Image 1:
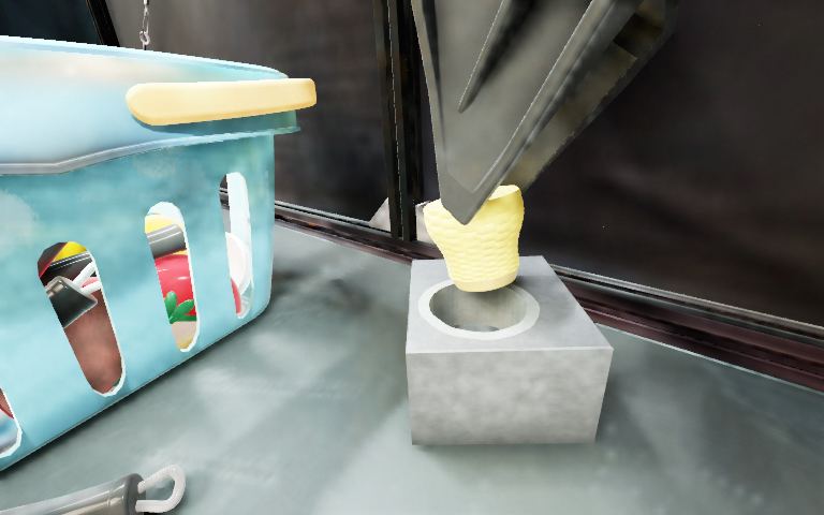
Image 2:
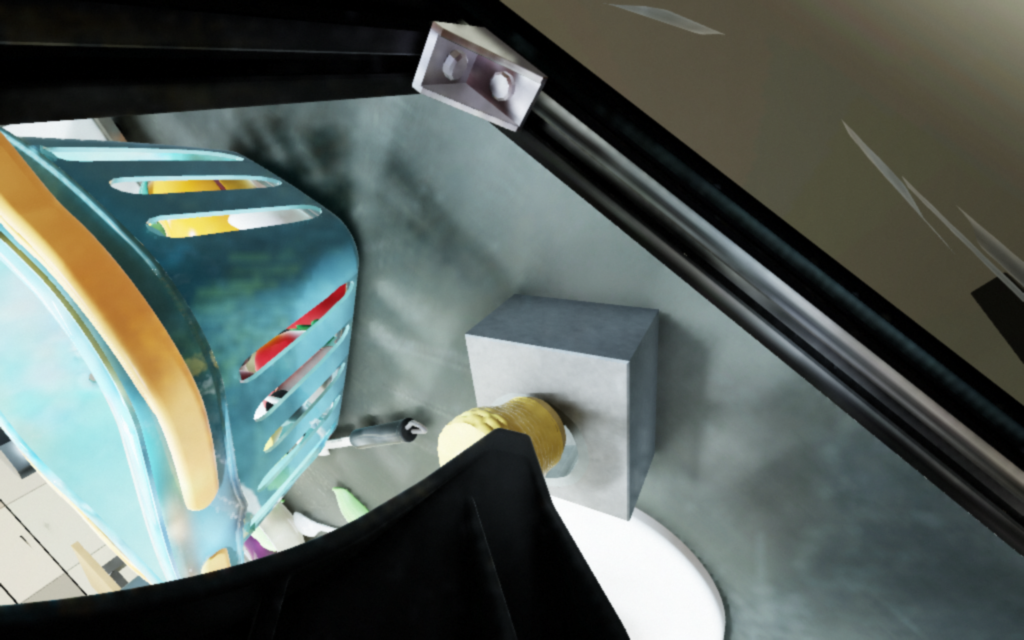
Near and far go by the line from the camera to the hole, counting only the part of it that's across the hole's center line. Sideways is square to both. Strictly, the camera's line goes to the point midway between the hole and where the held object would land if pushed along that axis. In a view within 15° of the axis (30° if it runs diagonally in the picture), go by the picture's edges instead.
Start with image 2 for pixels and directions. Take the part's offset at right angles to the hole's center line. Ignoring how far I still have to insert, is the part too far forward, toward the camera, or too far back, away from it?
It's too far forward.

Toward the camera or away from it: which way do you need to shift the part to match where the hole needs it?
Away

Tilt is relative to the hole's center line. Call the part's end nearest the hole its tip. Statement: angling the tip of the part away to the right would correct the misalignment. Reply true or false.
false

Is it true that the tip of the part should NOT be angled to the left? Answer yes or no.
no
